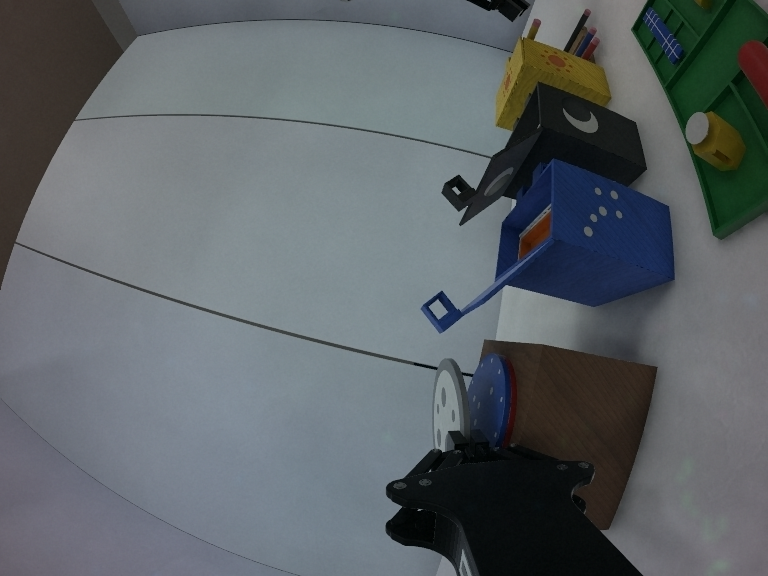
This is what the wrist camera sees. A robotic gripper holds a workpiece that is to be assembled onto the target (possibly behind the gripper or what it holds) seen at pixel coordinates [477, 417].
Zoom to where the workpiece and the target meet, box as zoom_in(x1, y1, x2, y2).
zoom_in(330, 250, 620, 540)
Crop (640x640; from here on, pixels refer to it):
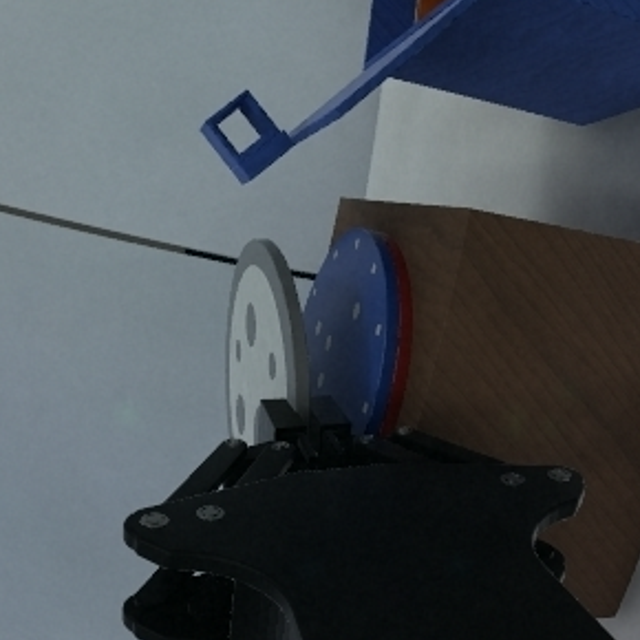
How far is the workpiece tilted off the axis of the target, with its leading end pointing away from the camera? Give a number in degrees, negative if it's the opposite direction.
+0.9
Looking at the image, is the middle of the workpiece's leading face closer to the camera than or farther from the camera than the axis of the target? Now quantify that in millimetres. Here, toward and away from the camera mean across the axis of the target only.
Can't tell exactly from this view: probably between 8 mm closer and 2 mm farther. I'd look again from closer, or from another side.
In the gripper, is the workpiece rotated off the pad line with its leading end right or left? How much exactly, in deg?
Can't tell exactly from this view: somewhere between 61.0° right and 102.0° right. I'd look again from closer, or from another side.
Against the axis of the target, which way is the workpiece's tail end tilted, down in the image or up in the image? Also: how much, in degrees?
Down, 13.1°
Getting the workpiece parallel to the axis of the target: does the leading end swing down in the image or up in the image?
Down
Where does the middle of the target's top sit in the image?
[326, 370]
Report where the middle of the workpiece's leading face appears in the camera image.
[266, 386]
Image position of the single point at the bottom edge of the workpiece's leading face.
[267, 529]
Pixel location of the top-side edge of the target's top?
[350, 228]
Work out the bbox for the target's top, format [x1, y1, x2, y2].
[279, 228, 385, 515]
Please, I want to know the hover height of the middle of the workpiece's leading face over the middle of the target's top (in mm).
18 mm
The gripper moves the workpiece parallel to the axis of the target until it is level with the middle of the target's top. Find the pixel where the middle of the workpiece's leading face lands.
[321, 395]
